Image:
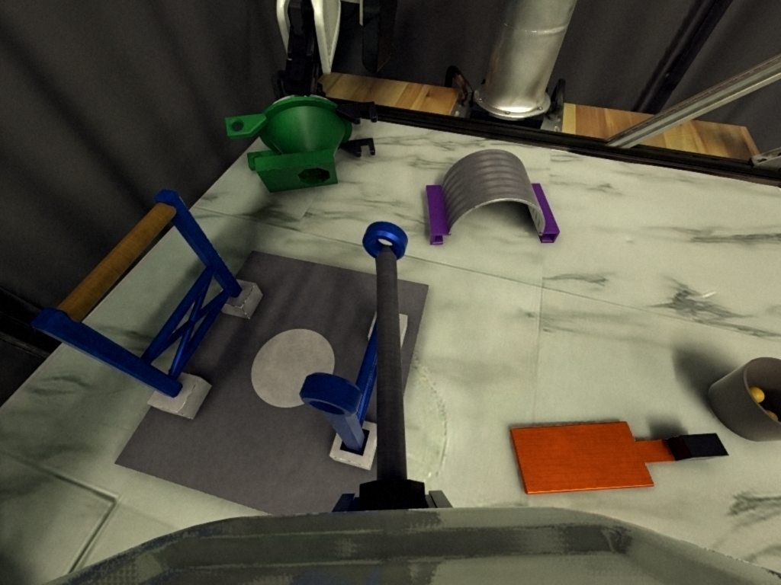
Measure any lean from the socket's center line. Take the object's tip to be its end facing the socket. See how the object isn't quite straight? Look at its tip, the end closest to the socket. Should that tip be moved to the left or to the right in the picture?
Right

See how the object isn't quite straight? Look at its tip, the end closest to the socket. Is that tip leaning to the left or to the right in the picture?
Left

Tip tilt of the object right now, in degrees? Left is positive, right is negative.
+15°

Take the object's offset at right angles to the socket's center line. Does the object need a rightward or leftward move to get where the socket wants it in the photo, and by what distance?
Leftward, 2 mm

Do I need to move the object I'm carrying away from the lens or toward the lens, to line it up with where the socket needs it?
I need to move it away from the lens.

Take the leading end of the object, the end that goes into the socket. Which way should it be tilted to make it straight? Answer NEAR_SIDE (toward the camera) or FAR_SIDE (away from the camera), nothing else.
NEAR_SIDE

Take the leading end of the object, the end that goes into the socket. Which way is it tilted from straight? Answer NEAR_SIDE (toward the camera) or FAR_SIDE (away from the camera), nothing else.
FAR_SIDE

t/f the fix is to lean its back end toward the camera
false
